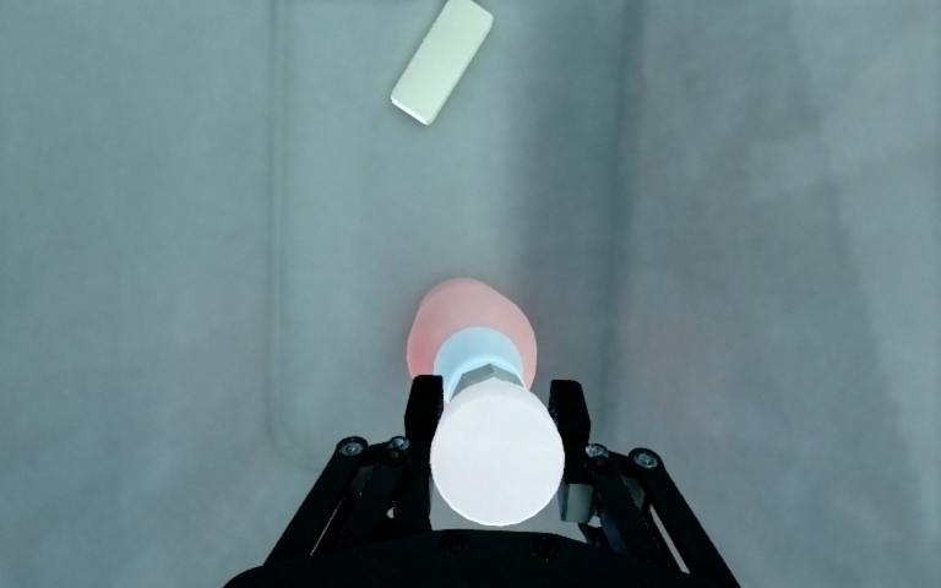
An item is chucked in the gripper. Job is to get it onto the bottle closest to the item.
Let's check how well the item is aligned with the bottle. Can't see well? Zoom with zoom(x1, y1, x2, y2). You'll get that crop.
zoom(370, 300, 590, 520)
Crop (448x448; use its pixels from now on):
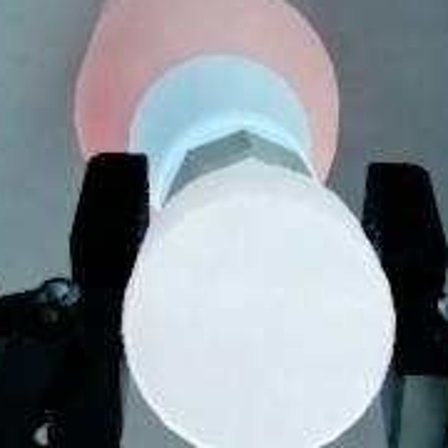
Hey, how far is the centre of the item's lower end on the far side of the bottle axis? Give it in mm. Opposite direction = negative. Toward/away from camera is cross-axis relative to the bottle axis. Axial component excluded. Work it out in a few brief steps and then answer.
Leading end at (255, 285), bottle at (248, 231)
Gap along the axis ≈ 23.6 mm
Pushed straight on, it lands at (237, 228)
Its miss has a component of 6.3 px nearer to the camera
Scale that way ≈ 6.73 px/mm
Offset = 6.3 / 6.73 = 0.9 mm
=> -0.9
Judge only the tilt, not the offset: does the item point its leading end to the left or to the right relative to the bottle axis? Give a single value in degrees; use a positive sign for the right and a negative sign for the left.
4
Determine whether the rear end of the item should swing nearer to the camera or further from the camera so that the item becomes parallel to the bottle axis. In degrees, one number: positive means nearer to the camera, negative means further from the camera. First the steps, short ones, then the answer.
If it were straight, the item would be seen about 21° from end-on
It's seen about 15° from end-on
Its rear end leans 21 - 15 = 6° nearer to the camera, so its leading end points further from the camera
=> -6
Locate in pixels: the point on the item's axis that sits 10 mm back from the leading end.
(257, 309)
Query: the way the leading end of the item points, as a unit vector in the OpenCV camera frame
[0.03, 0.01, 1.00]
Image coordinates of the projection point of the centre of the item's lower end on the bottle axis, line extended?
(268, 289)
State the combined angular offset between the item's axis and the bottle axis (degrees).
7°
